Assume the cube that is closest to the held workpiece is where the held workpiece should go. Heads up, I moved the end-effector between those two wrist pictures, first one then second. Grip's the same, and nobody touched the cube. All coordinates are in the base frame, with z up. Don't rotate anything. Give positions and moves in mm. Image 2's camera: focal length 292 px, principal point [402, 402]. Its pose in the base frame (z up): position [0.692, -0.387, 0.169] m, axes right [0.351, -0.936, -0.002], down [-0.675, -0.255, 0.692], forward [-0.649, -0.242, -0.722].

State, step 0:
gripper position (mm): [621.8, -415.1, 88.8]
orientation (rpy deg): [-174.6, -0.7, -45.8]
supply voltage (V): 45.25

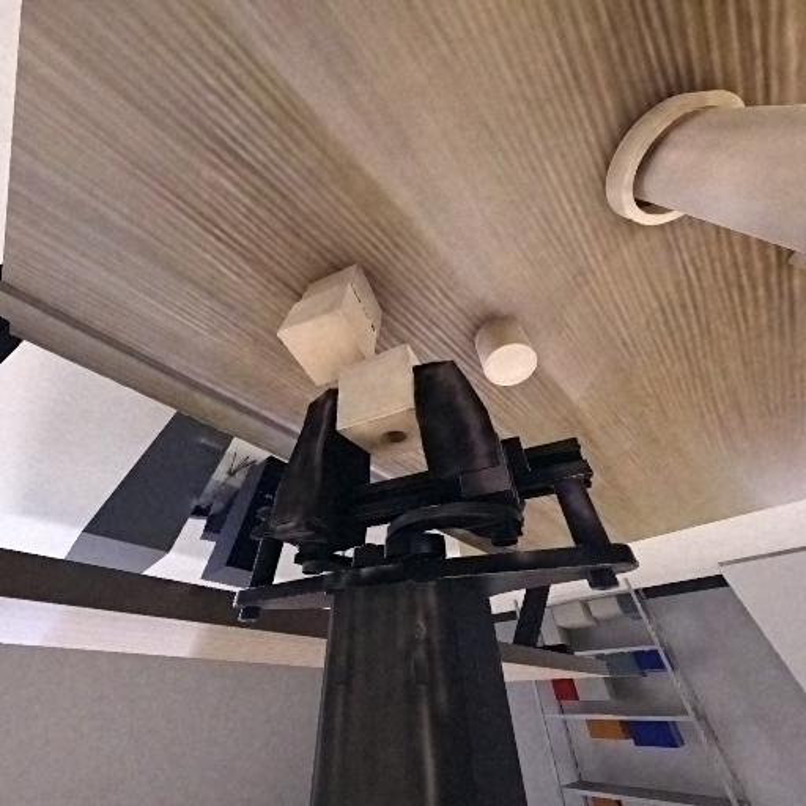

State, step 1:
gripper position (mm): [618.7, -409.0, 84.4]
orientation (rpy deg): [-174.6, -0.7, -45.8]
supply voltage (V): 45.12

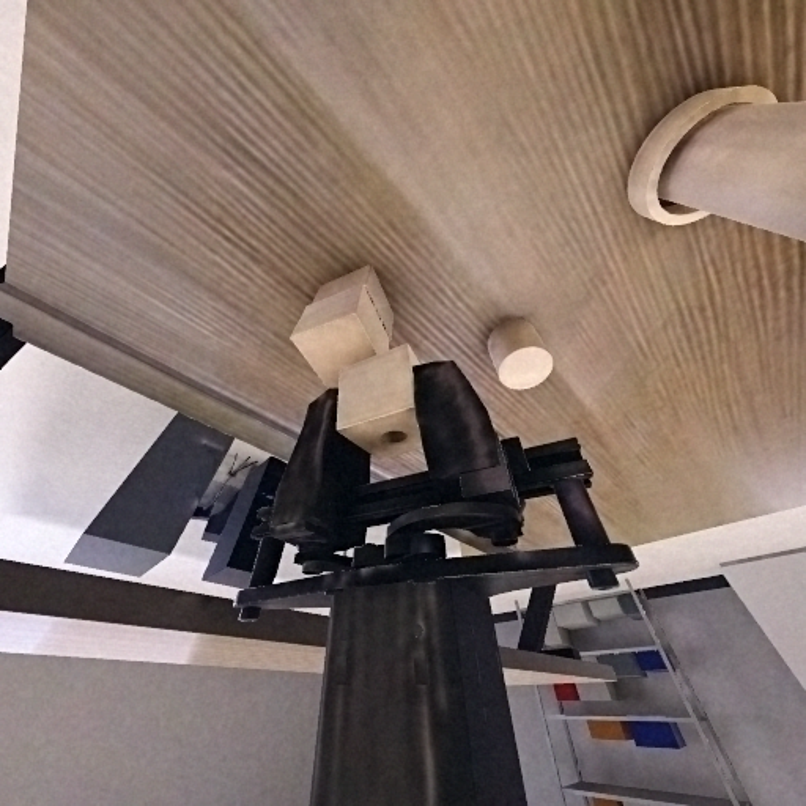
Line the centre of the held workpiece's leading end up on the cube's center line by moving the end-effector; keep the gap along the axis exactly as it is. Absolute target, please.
[616.5, -388.2, 84.4]
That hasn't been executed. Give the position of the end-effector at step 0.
[621.8, -415.1, 88.8]
